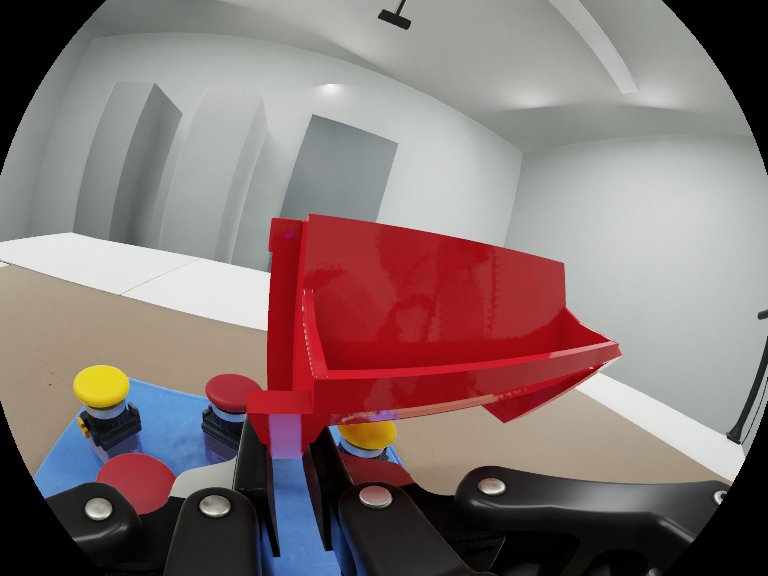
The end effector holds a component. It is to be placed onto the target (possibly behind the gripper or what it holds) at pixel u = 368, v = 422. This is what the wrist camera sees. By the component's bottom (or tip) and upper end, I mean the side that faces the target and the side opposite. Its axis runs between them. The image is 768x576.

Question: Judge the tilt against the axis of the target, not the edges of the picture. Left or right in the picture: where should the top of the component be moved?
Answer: Right
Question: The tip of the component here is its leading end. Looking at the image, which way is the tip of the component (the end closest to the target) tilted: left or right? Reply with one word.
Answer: right
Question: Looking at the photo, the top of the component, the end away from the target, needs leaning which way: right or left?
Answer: right
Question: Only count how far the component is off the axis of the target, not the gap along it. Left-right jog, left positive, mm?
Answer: -10.3 mm
